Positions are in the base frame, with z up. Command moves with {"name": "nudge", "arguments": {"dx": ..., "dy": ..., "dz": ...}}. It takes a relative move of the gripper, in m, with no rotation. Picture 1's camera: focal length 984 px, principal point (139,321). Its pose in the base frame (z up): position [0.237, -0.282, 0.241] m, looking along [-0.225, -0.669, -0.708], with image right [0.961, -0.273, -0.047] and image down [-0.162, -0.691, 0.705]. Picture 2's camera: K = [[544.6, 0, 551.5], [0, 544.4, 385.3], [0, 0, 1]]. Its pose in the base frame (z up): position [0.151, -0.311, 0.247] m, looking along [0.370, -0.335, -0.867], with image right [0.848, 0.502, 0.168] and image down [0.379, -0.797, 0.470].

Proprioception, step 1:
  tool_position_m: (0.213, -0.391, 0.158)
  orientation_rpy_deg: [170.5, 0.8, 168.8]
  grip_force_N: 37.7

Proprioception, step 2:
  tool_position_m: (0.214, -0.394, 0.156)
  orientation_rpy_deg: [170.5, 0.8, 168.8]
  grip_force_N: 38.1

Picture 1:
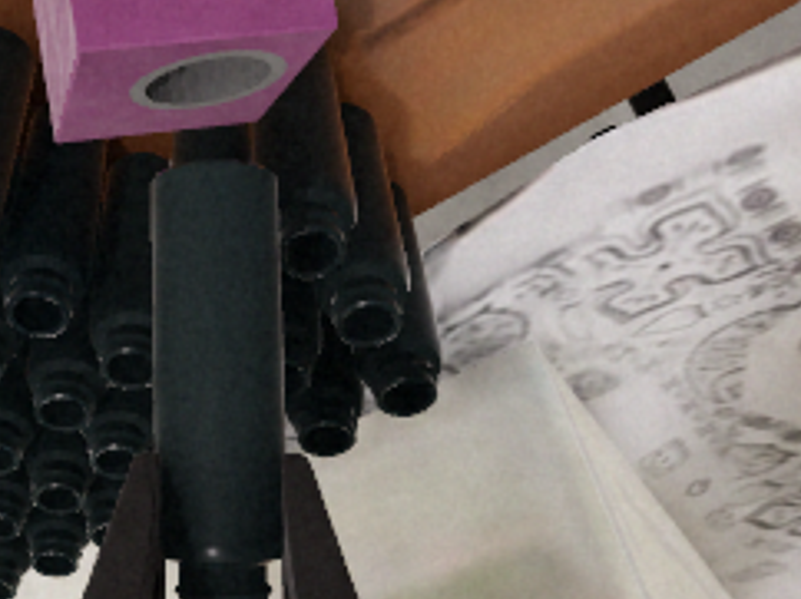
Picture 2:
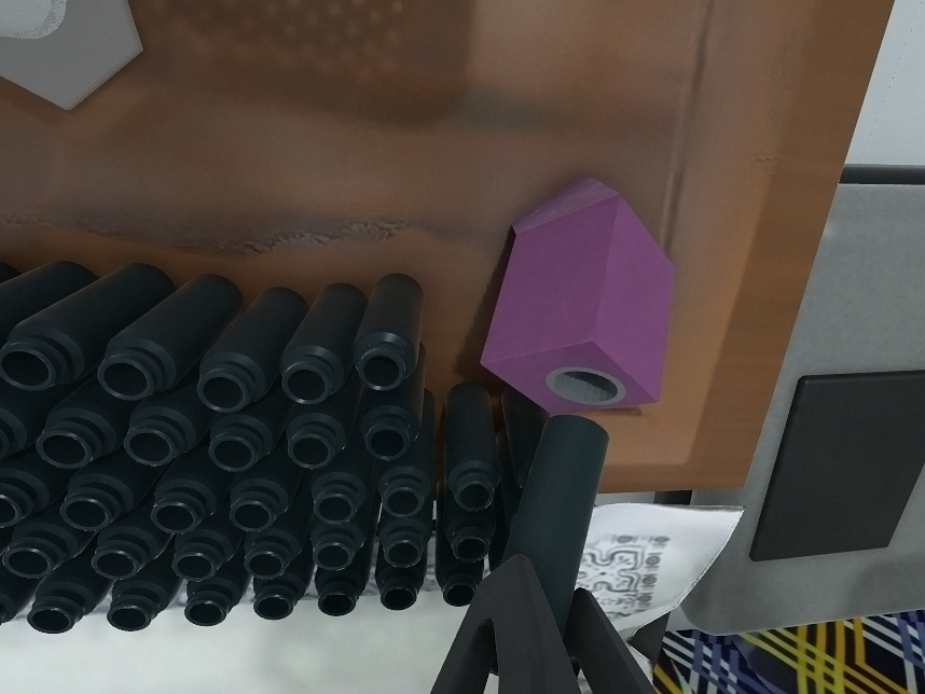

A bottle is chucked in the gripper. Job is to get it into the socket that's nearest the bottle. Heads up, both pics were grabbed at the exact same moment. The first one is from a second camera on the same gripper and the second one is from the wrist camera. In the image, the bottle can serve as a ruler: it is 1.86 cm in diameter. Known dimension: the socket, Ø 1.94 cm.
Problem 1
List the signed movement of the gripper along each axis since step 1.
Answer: (0.001, -0.003, -0.002)
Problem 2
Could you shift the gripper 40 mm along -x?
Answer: {"name": "nudge", "arguments": {"dx": -0.040, "dy": 0.000, "dz": 0.000}}
